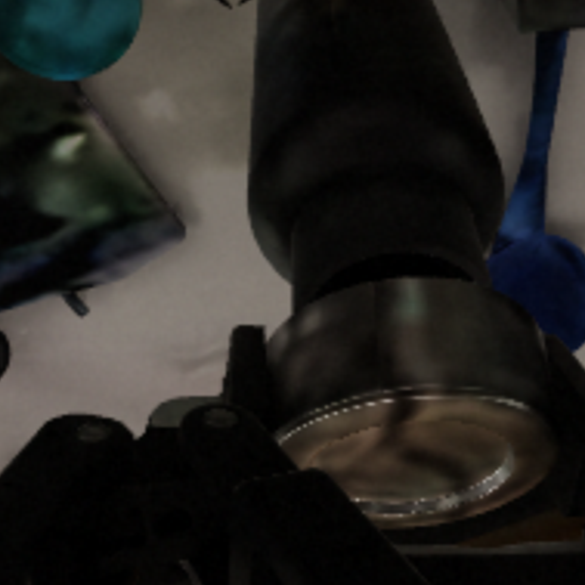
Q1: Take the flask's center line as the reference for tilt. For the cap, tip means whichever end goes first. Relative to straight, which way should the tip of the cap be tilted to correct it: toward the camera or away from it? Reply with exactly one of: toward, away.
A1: away

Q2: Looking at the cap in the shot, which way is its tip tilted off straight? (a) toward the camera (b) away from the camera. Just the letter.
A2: a

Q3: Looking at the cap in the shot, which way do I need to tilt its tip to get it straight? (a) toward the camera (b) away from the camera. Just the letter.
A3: b

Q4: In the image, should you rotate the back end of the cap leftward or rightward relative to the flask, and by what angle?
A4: Rightward, 3°

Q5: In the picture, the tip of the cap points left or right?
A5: right

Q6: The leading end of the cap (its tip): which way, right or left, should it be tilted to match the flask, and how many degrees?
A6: Left, 3°

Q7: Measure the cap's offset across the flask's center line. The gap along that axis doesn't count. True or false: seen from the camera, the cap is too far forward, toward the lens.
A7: True
